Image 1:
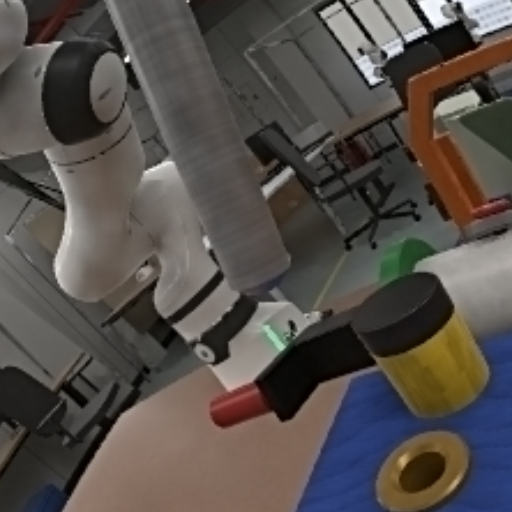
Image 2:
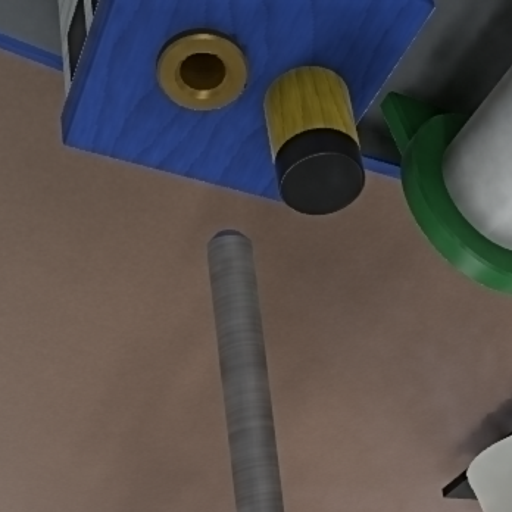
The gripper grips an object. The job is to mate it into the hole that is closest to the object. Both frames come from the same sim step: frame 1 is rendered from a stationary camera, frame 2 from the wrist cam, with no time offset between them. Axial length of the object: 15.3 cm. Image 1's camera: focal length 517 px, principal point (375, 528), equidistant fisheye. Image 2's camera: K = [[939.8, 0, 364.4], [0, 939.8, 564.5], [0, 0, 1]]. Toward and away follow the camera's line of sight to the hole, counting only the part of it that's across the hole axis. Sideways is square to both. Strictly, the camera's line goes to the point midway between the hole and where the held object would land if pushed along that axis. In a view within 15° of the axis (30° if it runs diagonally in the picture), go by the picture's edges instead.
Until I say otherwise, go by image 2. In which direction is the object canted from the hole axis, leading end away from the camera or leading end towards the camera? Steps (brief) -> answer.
If it were straight, the object would be seen about 51° from end-on
It's seen about 67° from end-on
Its rear end leans 67 - 51 = 16° away from the camera, so its leading end points towards the camera
Final answer: Towards
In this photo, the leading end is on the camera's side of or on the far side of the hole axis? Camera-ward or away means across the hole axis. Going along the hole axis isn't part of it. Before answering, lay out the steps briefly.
Image 2: leading end at (228, 235), hole at (203, 75)
Image 1: leading end at (265, 287), hole at (419, 467)
Let g be the gap along the axis, d the offset away from image 2's camera, and s the offset to the right in image 2
s ≈ 0.3 mm
In image 2 it looks 24.3 mm out along the axis: 0.68 g + 0.73 d = 24.3
In image 1 it looks -1.4 mm across the axis (right is positive): 0.98 d + 0.18 s = -1.4
Solving: g = 37.3 mm, d = -1.5 mm
Final answer: Camera's side
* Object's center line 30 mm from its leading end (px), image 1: (173, 68)
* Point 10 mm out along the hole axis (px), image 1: (388, 425)
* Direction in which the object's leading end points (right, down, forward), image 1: [0.26, 0.64, 0.72]
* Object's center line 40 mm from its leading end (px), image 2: (254, 464)
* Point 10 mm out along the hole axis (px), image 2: (209, 117)
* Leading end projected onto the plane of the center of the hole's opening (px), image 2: (204, 68)
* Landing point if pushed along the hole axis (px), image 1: (410, 471)
